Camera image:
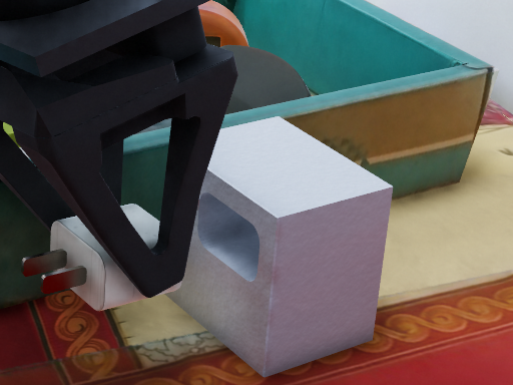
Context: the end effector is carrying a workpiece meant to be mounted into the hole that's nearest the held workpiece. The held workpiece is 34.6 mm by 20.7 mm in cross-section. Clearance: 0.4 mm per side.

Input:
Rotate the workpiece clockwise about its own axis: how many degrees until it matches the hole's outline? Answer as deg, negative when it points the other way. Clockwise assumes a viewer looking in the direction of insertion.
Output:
+1

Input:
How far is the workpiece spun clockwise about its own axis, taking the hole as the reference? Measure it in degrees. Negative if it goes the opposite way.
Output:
-1

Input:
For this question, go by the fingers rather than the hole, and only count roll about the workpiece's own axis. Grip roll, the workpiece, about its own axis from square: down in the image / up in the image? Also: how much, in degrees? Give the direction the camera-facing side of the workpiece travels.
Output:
down, 8°

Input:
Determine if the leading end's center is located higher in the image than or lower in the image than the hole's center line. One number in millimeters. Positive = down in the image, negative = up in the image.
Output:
-3

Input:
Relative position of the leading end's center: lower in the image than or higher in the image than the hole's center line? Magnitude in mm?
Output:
higher, 3 mm

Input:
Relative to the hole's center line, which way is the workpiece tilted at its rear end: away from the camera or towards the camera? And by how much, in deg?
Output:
towards, 1°

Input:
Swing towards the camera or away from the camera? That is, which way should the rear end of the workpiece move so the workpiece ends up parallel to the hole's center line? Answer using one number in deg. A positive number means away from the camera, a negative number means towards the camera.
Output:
+1

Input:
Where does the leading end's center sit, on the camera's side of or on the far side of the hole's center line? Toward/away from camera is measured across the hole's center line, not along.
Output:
far side

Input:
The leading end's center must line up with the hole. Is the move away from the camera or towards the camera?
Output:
towards

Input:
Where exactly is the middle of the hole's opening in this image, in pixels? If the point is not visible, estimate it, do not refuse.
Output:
[227, 236]

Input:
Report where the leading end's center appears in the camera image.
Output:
[156, 245]

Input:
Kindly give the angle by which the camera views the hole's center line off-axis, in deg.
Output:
58°

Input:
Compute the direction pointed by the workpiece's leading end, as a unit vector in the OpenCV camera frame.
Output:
[0.80, -0.19, 0.57]

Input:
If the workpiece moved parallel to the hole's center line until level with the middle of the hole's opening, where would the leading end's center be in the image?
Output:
[214, 230]

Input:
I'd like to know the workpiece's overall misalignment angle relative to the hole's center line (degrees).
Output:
1°
